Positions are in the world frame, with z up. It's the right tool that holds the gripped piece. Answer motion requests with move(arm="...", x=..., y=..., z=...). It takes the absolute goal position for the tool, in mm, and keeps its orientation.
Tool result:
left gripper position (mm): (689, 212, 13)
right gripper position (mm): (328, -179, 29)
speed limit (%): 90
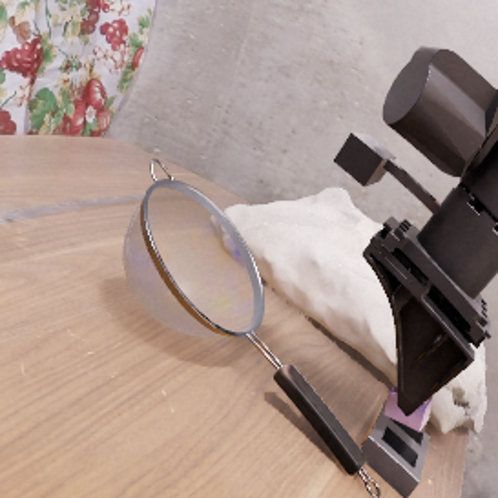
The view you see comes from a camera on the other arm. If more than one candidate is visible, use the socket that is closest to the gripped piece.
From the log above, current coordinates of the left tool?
(689, 212, 13)
